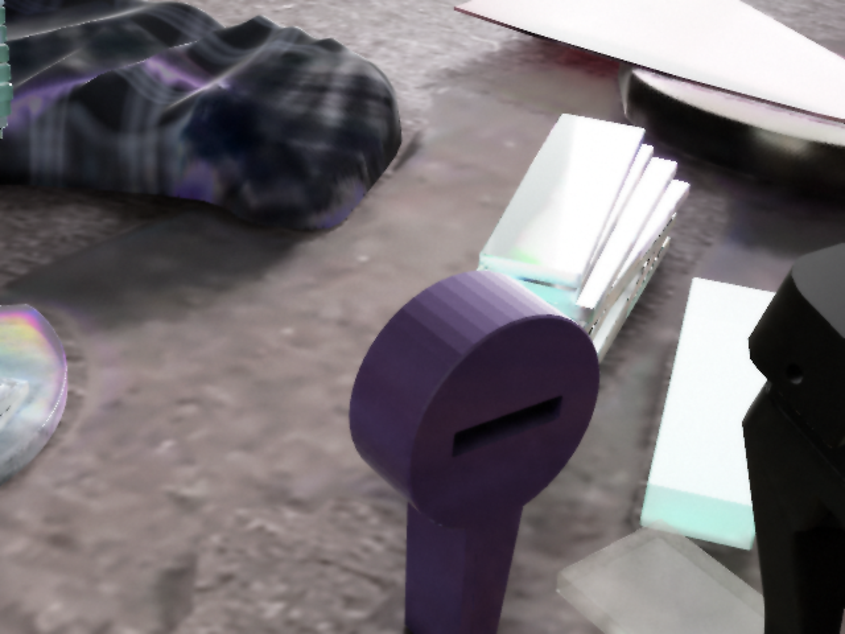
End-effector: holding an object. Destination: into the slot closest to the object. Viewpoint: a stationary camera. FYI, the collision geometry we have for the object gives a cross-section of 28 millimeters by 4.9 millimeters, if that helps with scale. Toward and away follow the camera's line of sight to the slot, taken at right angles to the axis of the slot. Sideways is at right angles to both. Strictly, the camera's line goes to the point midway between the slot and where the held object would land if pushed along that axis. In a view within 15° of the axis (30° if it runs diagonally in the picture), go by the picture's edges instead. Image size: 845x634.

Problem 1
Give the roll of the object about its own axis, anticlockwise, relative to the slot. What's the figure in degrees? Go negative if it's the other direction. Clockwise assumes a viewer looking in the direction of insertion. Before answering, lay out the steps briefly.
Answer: Across its leading end, its midline runs from [555, 581] to [659, 525]
Matched to the slot, that would run from [555, 576] to [659, 530]
So it's rolled about 5° anticlockwise
Answer: 5
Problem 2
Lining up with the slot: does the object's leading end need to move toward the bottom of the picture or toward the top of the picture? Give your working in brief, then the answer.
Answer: Leading end at [608, 553], slot at [508, 425]
Gap along the axis ≈ 34.3 mm
Pushed straight in, it lands at [501, 464]
Its miss has a component of 34.0 px toward the bottom of the picture
Scale that way ≈ 4.71 px/mm
Offset = 34.0 / 4.71 = 7.2 mm
Answer: Up
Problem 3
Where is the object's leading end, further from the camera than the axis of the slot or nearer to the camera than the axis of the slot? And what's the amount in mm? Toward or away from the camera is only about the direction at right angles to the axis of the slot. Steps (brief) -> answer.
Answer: Leading end at [608, 553], slot at [508, 425]
Gap along the axis ≈ 34.3 mm
Pushed straight in, it lands at [501, 464]
Its miss has a component of 18.8 px further from the camera
Scale that way ≈ 2.84 px/mm
Offset = 18.8 / 2.84 = 6.6 mm
Answer: Further, 6.6 mm
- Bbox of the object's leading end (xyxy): [554, 516, 661, 590]
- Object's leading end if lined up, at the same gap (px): [617, 513]
